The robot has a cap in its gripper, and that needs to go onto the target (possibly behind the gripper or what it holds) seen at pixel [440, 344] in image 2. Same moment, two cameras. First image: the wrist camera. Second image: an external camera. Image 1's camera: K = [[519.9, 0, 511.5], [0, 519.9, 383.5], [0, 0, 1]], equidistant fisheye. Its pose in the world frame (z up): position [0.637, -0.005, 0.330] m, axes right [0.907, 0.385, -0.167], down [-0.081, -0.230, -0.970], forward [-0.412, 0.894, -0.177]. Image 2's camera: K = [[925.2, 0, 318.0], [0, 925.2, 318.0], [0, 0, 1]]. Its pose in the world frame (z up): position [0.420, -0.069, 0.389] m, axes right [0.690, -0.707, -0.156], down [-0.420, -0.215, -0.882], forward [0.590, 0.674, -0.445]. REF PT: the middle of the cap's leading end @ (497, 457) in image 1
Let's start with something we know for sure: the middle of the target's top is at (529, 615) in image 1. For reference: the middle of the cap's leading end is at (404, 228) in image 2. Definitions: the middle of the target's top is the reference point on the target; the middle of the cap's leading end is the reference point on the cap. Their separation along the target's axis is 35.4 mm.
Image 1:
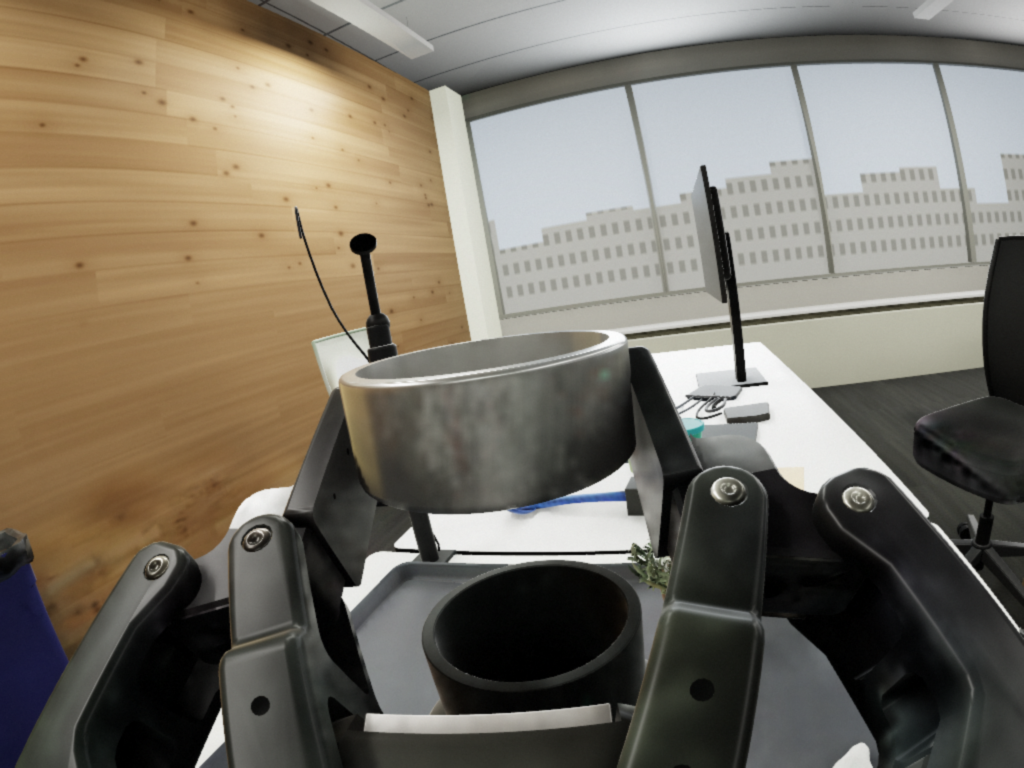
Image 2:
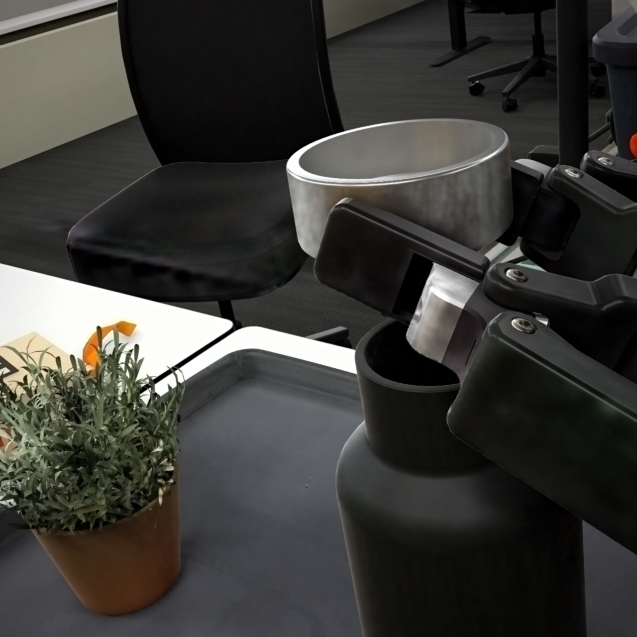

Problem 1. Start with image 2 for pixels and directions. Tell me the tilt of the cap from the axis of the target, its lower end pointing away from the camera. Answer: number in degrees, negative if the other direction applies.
-2
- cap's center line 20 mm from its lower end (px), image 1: (483, 361)
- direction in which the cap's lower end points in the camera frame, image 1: [0.14, 0.97, 0.18]
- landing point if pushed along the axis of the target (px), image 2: (419, 345)
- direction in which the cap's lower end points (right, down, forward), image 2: [0.15, 0.90, 0.42]
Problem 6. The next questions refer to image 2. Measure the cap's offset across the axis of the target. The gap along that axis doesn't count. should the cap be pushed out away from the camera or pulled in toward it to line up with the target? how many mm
pulled in toward the camera, 1.1 mm
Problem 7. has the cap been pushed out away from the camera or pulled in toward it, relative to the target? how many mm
pushed out away from the camera, 1.1 mm
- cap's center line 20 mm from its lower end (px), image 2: (396, 155)
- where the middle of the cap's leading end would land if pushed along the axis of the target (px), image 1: (525, 600)
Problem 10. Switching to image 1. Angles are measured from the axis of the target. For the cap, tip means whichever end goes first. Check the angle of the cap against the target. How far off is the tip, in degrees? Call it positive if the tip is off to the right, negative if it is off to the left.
-2°
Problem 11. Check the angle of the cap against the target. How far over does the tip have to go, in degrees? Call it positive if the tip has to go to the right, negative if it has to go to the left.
+2°
